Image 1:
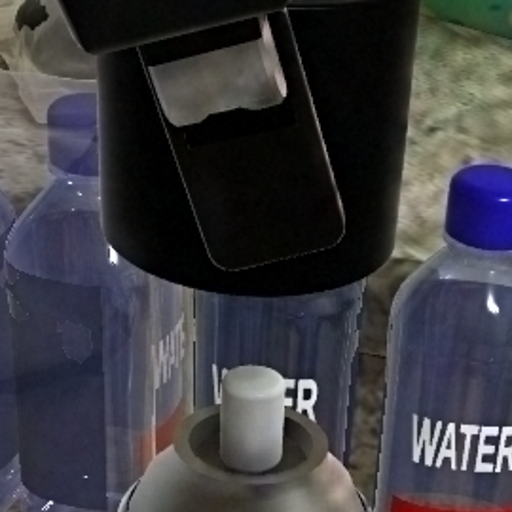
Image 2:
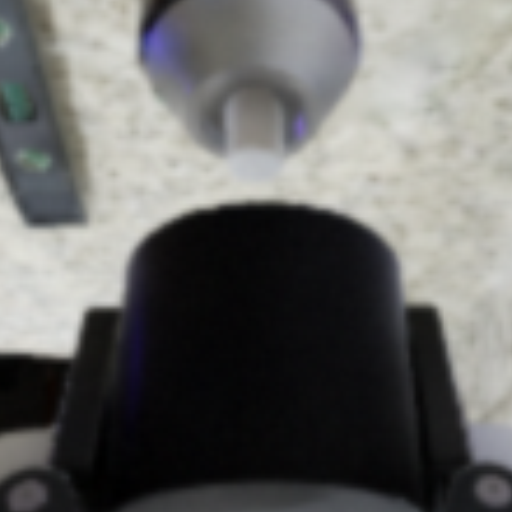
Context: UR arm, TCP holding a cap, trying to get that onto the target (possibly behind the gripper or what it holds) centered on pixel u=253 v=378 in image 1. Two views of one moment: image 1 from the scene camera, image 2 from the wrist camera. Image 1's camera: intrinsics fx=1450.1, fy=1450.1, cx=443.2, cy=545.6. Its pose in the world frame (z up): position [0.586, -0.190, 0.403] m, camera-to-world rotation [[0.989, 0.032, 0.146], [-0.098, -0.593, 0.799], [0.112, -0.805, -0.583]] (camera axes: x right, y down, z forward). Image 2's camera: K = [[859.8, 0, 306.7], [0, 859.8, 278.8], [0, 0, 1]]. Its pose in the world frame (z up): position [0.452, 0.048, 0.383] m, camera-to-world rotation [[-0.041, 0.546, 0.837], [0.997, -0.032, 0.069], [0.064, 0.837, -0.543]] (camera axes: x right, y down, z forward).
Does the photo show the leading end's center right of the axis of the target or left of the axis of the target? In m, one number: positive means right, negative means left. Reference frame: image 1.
-0.0017
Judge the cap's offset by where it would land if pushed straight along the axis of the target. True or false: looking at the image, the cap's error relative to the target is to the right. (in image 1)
False
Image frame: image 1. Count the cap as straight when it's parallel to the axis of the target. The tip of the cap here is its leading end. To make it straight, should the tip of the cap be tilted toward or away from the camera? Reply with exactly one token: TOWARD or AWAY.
TOWARD
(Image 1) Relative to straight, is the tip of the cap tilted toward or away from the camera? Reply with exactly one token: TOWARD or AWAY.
AWAY
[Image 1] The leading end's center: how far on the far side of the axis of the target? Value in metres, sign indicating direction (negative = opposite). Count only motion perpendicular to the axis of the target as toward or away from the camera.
0.0007
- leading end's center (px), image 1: [250, 226]
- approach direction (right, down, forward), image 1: [-0.11, 0.80, 0.58]
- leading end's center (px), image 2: [264, 284]
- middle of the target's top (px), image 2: [255, 167]
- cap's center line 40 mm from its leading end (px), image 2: [265, 493]
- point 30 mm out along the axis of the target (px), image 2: [260, 289]
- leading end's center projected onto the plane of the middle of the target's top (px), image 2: [259, 162]
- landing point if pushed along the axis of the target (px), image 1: [244, 375]
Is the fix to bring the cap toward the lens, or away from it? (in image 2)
Away from the lens, 1.7 mm.
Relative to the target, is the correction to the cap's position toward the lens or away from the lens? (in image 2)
Away from the lens
